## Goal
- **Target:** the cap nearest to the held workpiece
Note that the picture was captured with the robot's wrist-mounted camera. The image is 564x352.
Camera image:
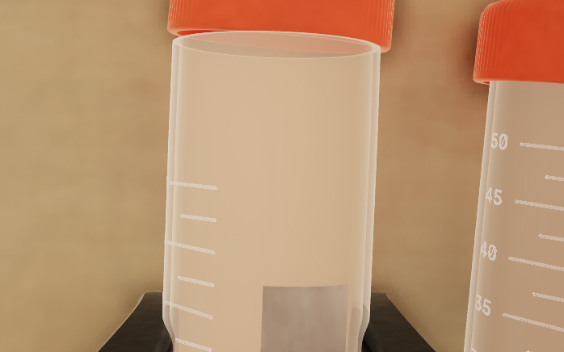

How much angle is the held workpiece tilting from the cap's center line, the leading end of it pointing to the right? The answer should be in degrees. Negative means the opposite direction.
-3
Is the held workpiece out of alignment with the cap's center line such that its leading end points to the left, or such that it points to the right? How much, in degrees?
3 degrees left
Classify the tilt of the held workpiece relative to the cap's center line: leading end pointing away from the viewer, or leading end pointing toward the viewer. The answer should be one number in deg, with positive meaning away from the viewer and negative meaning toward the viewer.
4
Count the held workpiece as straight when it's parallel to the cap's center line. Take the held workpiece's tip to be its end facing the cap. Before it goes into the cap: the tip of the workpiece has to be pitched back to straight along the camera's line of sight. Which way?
Toward the lens
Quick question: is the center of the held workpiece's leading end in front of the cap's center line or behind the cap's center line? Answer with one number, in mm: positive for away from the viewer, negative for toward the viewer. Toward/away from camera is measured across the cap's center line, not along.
-10
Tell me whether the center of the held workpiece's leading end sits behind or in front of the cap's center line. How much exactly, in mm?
10 mm in front
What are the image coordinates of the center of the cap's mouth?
[277, 42]
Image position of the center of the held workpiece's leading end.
[275, 46]
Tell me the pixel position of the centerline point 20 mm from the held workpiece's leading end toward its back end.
[270, 184]
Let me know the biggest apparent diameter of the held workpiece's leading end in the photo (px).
206
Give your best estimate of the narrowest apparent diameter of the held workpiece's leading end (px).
27
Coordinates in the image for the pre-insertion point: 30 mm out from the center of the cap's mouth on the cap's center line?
[260, 230]
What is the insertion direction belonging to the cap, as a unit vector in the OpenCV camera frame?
[0.09, -1.00, -0.03]
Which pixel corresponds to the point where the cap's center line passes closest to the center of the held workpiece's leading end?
[276, 50]
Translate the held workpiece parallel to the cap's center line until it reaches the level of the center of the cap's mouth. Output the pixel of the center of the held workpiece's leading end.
[276, 37]
